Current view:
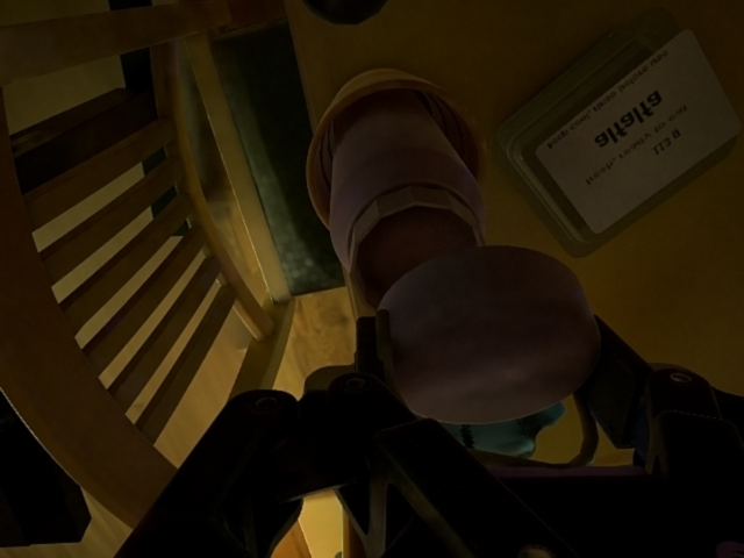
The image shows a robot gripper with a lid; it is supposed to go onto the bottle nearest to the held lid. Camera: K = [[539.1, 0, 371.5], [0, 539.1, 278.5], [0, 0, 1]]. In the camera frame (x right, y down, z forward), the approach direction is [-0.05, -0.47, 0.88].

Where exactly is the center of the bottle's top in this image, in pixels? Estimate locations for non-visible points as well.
(419, 267)
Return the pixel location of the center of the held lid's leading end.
(477, 318)
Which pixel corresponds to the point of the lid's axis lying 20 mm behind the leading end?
(489, 377)
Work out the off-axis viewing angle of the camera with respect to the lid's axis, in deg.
53
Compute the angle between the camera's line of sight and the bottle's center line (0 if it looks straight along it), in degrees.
28
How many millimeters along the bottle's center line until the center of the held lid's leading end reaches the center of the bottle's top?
49.8 mm
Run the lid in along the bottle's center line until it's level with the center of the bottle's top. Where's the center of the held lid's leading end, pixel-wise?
(448, 246)
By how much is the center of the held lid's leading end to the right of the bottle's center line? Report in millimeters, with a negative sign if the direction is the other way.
12.5
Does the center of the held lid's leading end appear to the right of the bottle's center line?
yes
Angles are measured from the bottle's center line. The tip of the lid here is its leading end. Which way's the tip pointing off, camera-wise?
Toward the camera.
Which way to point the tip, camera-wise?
Away from the camera.
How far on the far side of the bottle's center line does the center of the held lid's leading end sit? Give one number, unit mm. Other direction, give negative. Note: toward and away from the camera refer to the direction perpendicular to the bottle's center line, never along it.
-4.7
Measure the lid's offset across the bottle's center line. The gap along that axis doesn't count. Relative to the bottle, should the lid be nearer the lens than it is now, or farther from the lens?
Farther
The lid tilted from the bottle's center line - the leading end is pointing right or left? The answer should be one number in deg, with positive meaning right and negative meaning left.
7
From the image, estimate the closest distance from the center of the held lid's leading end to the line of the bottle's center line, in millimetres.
13.4
